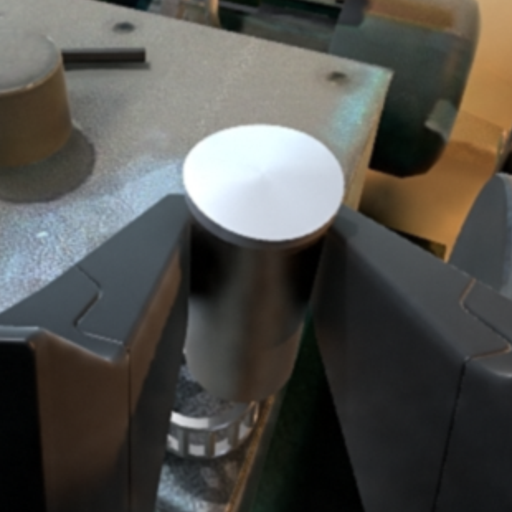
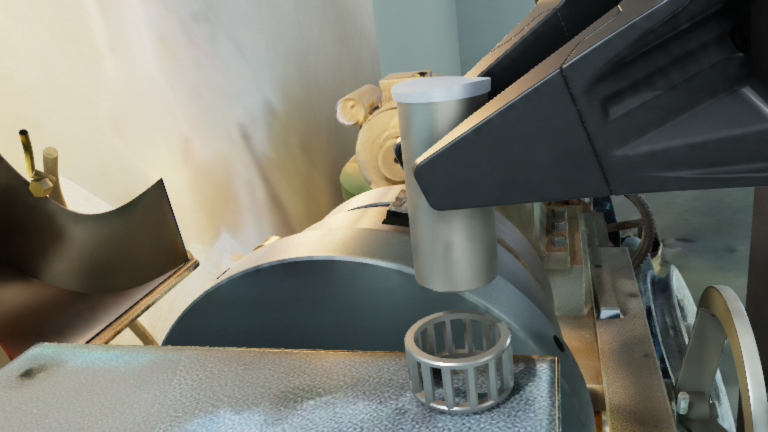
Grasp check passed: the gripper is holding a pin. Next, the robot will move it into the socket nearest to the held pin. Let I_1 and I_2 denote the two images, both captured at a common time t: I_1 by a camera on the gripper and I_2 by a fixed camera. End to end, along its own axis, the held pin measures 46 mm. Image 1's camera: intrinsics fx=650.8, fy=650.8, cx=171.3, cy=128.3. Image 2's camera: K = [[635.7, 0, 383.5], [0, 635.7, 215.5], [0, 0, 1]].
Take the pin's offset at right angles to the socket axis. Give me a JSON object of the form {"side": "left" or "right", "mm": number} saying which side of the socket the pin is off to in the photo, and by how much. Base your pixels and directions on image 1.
{"side": "right", "mm": 7.3}

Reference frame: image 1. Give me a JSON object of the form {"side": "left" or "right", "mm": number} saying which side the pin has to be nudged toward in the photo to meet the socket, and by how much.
{"side": "left", "mm": 7.3}

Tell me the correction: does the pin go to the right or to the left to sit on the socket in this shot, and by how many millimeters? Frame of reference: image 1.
To the left, 7.3 millimeters

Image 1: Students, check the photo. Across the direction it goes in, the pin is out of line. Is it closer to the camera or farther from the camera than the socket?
Closer

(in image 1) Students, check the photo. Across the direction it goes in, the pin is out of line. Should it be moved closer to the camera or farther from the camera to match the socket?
Farther
